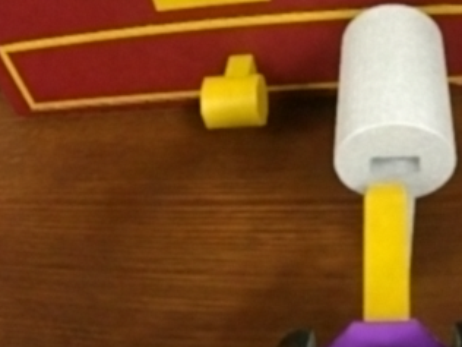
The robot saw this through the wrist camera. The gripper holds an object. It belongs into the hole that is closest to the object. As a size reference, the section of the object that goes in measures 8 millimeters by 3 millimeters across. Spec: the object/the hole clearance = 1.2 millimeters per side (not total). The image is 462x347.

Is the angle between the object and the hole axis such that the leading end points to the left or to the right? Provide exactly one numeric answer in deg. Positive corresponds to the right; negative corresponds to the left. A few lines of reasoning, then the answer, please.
Leading end at [385, 184]
30 mm back along its center line: [387, 337]
If it were straight, that would be at [387, 326]
The difference has a component of 0.4 px to the left
At about 5.76 px/mm, that's 0.4 / 5.76 = 0.1 mm
Its rear end leans asin(0.1 / 30) = 0° that way
=> 0

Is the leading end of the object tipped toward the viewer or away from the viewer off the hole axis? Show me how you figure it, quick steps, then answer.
If it were straight, the object would be seen about 53° from end-on
It's seen about 66° from end-on
Its rear end leans 66 - 53 = 13° away from the viewer, so its leading end points toward the viewer
=> Toward

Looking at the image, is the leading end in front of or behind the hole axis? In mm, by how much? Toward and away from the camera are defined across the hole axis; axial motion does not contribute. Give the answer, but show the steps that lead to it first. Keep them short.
Leading end at [385, 184], hole at [395, 165]
Gap along the axis ≈ 4.9 mm
Pushed straight in, it lands at [385, 165]
Its miss has a component of 0.0 px away from the viewer
Scale that way ≈ 3.11 px/mm
Offset = 0.0 / 3.11 = 0.0 mm
=> 0.0 mm

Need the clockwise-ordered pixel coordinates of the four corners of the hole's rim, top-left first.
[368, 157], [420, 155], [420, 172], [370, 173]
